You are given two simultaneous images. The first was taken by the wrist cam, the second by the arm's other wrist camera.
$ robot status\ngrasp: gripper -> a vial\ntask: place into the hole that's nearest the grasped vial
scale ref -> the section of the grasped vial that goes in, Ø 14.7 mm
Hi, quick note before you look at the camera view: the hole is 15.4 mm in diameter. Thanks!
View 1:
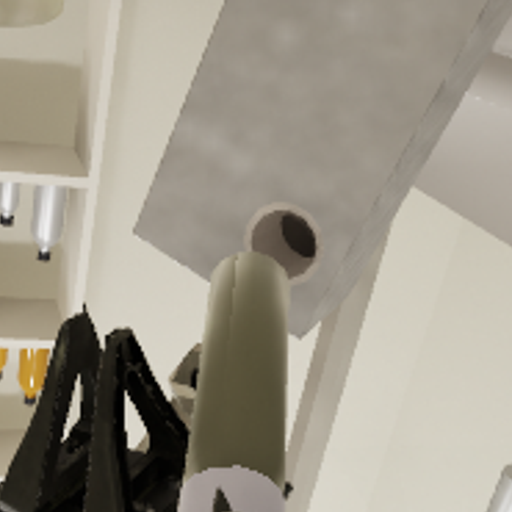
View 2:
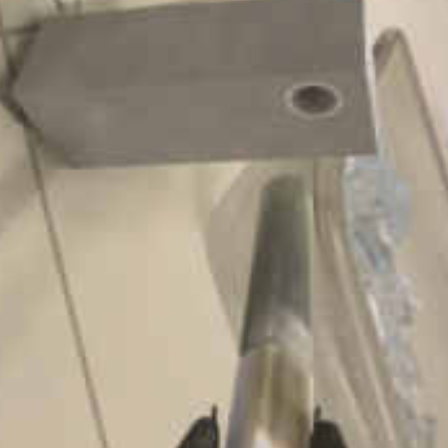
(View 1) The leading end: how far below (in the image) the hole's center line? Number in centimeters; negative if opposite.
-0.3
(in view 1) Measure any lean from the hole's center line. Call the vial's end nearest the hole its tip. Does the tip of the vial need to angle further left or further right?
Further right
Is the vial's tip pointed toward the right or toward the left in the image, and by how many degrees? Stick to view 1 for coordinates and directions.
Toward the left, 21.0°
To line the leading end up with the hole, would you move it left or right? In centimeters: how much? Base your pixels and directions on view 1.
0.7 cm left
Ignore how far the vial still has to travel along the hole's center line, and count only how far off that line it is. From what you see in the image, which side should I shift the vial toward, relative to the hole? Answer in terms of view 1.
The left
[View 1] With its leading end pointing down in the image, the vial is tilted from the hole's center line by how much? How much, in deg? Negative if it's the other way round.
-14.8
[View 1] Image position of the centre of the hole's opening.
[283, 244]
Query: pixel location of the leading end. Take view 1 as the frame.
[249, 283]
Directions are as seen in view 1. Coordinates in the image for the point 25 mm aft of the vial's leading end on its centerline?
[242, 367]
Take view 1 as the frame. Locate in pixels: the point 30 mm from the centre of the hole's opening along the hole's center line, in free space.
[225, 283]
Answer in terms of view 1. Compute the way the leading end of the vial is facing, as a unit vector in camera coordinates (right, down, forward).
[0.12, -0.64, 0.76]
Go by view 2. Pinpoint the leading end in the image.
[286, 195]
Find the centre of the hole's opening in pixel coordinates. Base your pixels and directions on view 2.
[314, 100]
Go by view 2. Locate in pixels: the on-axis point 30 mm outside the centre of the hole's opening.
[310, 186]
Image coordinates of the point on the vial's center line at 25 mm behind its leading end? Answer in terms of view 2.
[282, 260]
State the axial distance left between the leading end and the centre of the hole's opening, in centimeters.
3.5
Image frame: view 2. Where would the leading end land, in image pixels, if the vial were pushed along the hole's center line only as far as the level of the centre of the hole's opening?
[293, 90]
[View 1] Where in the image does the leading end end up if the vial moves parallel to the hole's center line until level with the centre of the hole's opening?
[316, 236]
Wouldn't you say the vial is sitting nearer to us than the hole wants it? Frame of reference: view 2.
Yes
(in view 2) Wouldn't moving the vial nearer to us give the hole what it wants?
No
